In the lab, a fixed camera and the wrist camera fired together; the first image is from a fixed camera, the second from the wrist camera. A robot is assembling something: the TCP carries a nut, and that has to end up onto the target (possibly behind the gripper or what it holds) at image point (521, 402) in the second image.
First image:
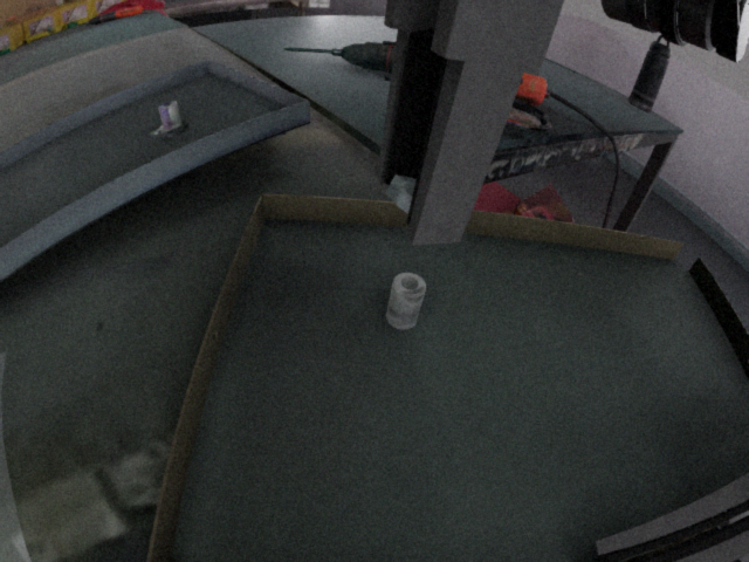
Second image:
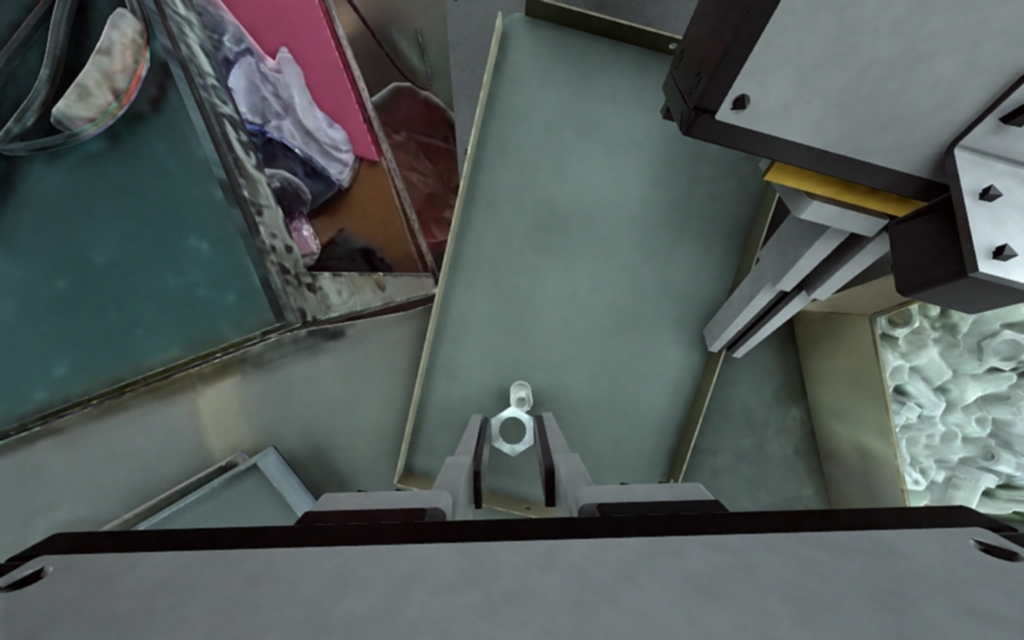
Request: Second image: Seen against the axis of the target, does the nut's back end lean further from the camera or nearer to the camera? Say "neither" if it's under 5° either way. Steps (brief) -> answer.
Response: Leading end at (512, 430)
10 mm back along its center line: (512, 432)
If it were straight, that would be at (512, 441)
The difference has a component of 8.1 px nearer to the camera
At about 2.45 px/mm, that's 8.1 / 2.45 = 3.3 mm
Its back end leans asin(3.3 / 10) = 19° that way, so its leading end points further from the camera
So: Nearer
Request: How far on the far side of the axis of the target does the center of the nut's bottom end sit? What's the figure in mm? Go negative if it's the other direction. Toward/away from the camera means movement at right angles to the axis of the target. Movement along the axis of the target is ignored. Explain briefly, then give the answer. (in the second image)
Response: The second image: leading end at (512, 430), target at (521, 402)
The first image: leading end at (414, 203), target at (409, 283)
Let g be the gap along the axis, d the offset away from the second image's camera, and s the offset to the right in the second image
s ≈ -4.5 mm
In the second image it looks 11.1 mm out along the axis: 0.34 g + 0.94 d + 0.03 s = 11.1
In the first image it looks 22.0 mm out along the axis: 0.71 g - 0.34 d - 0.62 s = 22.0
Solving: g = 27.9 mm, d = 1.8 mm
So: 1.8
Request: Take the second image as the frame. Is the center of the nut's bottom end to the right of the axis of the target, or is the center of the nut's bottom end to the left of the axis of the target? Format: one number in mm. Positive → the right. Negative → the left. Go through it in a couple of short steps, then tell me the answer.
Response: Leading end at (512, 430), target at (521, 402)
Gap along the axis ≈ 28.0 mm
Pushed straight on, it lands at (512, 406)
Its miss has a component of 9.2 px to the left
Scale that way ≈ 2.04 px/mm
Offset = 9.2 / 2.04 = 4.5 mm
So: -4.5
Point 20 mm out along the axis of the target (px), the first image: (421, 235)
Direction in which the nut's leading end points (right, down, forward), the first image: [-0.41, 0.70, 0.59]
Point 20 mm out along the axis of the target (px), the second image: (522, 418)
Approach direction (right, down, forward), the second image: [0.00, -0.13, 0.99]
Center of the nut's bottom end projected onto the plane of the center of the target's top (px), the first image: (400, 274)
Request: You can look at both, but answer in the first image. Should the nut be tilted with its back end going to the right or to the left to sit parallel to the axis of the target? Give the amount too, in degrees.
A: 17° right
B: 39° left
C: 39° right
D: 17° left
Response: D
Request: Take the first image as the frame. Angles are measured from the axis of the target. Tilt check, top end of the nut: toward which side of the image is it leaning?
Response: Right
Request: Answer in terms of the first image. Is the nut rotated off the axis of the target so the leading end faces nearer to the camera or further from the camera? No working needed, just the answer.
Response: Nearer
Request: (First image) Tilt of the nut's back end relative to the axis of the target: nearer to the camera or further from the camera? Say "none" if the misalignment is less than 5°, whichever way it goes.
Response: Further
